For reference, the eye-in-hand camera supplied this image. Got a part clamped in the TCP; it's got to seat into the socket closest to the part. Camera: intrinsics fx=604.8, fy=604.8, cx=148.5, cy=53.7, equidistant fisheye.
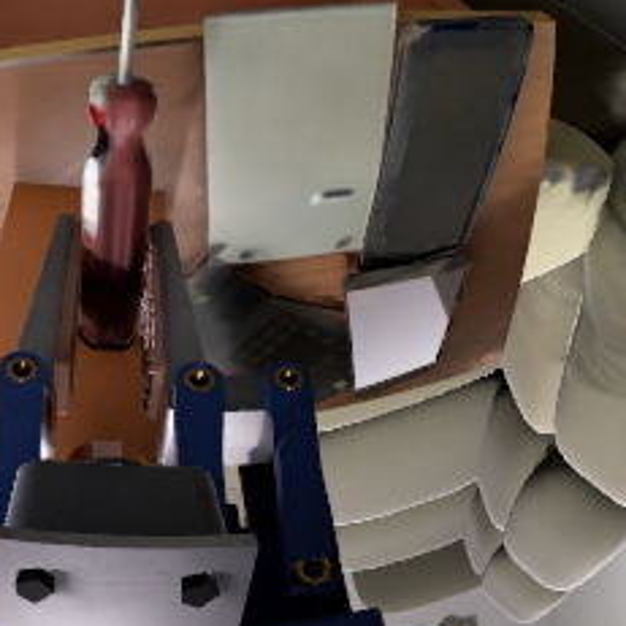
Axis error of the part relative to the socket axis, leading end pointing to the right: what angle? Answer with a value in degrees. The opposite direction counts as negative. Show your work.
Leading end at (109, 325)
50 mm back along its center line: (117, 195)
If it were straight, that would be at (115, 204)
The difference has a component of 2.1 px to the right
At about 3.82 px/mm, that's 2.1 / 3.82 = 0.5 mm
Its rear end leans asin(0.5 / 50) = 1° that way, so its leading end points to the left
So: -1

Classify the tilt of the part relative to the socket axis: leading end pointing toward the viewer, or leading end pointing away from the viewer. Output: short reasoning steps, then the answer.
If it were straight, the part would be seen about 39° from end-on
It's seen about 44° from end-on
Its rear end leans 44 - 39 = 5° away from the viewer, so its leading end points toward the viewer
So: Toward

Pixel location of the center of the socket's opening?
(110, 324)

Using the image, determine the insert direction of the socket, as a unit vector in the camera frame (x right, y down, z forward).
[-0.07, 0.90, 0.42]

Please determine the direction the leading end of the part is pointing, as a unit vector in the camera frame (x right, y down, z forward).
[-0.08, 0.93, 0.35]

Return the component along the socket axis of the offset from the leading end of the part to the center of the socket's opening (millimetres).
4.6

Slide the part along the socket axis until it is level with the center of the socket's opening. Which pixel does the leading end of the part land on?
(108, 334)

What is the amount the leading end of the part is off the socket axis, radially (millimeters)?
4.1
